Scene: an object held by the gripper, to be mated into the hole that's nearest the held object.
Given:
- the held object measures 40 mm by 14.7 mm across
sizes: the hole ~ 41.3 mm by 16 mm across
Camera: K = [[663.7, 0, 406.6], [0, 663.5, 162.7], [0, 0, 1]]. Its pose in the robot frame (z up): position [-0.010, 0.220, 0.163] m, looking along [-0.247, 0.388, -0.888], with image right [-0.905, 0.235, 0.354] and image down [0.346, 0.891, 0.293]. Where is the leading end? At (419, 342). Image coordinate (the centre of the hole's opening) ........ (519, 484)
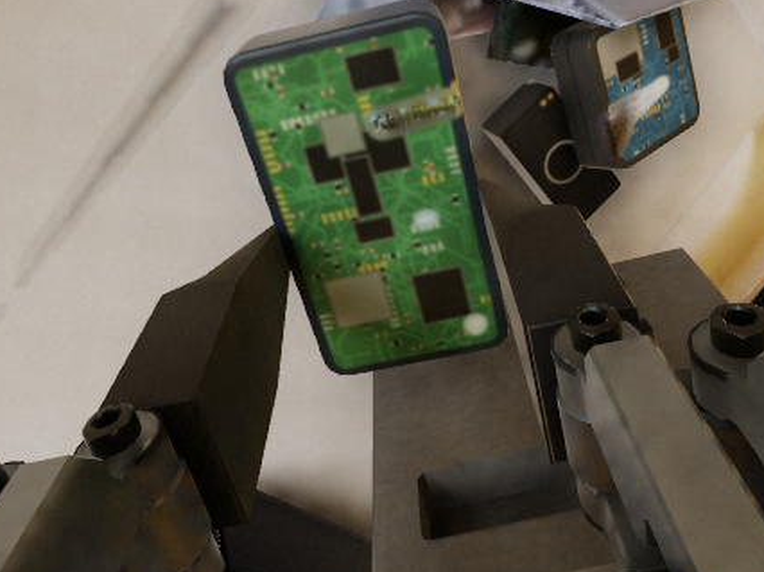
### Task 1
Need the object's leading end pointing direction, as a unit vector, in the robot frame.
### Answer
[0.00, 1.00, 0.00]
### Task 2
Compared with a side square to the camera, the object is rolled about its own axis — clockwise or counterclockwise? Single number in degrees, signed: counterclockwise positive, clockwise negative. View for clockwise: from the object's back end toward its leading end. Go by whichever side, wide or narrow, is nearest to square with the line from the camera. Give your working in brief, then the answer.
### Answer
Across its leading end, its midline runs from (339, 358) to (501, 326)
Square to the camera, that would run from (339, 366) to (499, 318)
So it's rolled about 9° clockwise
Final answer: -9
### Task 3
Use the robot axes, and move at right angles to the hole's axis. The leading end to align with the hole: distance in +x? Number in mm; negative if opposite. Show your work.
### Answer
Move right ≈ 12.5 mm, along [-0.97, 0.00, 0.26]
Move away from the camera ≈ -23.9 mm, along [-0.26, 0.00, -0.97]
x: 12.5 × -0.97 + -23.9 × -0.26 = -5.9 mm
Final answer: -5.9
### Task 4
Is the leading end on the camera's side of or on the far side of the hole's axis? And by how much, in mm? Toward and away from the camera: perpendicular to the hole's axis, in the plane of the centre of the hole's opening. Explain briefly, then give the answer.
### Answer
Leading end at (419, 342), hole at (519, 484)
Gap along the axis ≈ 21.1 mm
Pushed straight in, it lands at (440, 414)
Its miss has a component of 87.8 px away from the camera
Scale that way ≈ 3.68 px/mm
Offset = 87.8 / 3.68 = 23.9 mm
Final answer: Far side, 23.9 mm
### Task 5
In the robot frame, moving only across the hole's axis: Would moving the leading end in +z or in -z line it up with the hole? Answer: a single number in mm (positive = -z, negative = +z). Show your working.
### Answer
Move right ≈ 12.5 mm, along [-0.97, 0.00, 0.26]
Move away from the camera ≈ -23.9 mm, along [-0.26, 0.00, -0.97]
z: 12.5 × 0.26 + -23.9 × -0.97 = 26.4 mm
Final answer: -26.4
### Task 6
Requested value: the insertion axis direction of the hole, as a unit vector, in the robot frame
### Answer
[0.00, 1.00, 0.00]
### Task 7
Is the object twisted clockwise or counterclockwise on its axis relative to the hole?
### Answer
Clockwise
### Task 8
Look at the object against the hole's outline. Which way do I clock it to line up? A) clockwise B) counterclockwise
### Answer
B
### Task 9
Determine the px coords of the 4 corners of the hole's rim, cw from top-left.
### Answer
(416, 473), (608, 431), (636, 496), (421, 542)
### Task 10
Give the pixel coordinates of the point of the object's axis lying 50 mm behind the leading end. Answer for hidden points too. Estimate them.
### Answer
(361, 136)
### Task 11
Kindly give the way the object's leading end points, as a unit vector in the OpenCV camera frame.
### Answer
[0.23, 0.89, 0.39]
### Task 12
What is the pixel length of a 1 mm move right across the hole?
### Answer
5.0
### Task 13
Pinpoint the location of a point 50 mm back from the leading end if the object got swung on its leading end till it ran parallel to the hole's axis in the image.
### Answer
(359, 136)
